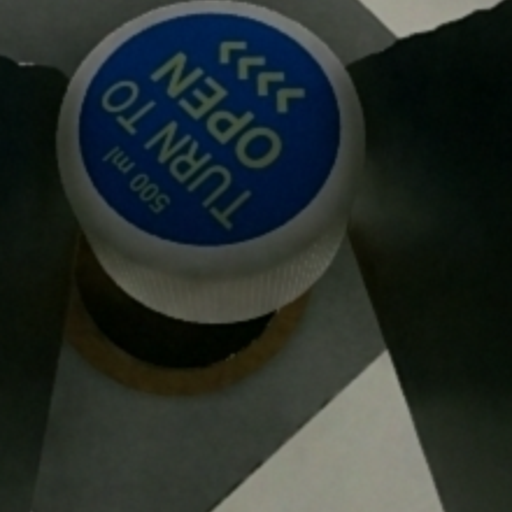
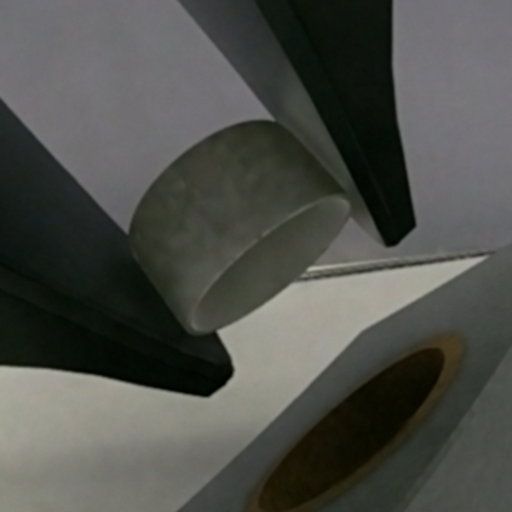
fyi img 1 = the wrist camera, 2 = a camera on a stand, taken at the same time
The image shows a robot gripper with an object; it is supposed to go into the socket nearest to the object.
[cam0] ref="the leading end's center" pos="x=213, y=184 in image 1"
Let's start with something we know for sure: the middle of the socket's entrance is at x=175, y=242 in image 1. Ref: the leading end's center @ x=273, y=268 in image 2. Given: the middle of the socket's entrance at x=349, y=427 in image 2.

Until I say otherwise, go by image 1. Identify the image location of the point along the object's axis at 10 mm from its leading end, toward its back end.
x=210, y=145

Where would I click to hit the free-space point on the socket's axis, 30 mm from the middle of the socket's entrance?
x=153, y=210

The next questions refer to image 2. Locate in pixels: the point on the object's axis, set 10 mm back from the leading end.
x=231, y=218

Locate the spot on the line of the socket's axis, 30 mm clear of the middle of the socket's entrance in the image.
x=207, y=265

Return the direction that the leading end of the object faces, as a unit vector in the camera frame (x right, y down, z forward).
[0.60, 0.74, -0.31]

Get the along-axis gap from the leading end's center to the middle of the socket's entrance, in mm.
23.8 mm

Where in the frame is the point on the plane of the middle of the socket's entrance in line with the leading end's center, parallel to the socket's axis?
x=382, y=393

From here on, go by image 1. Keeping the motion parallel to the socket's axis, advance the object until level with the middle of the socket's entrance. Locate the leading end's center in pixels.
x=218, y=215

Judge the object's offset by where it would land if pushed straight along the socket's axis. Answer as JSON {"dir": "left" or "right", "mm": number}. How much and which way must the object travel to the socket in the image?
{"dir": "left", "mm": 6.1}

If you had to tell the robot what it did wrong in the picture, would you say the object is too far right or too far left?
I'd say it's too far right.

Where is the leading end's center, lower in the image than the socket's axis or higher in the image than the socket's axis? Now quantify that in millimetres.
Higher, 3.7 mm

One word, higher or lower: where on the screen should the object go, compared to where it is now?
lower

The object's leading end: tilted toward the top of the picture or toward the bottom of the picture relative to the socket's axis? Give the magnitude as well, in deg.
Down, 12.6 degrees

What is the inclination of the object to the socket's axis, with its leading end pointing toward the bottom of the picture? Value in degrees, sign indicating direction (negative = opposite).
12.6

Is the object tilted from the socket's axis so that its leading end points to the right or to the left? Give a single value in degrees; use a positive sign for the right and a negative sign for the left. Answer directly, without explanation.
0.0
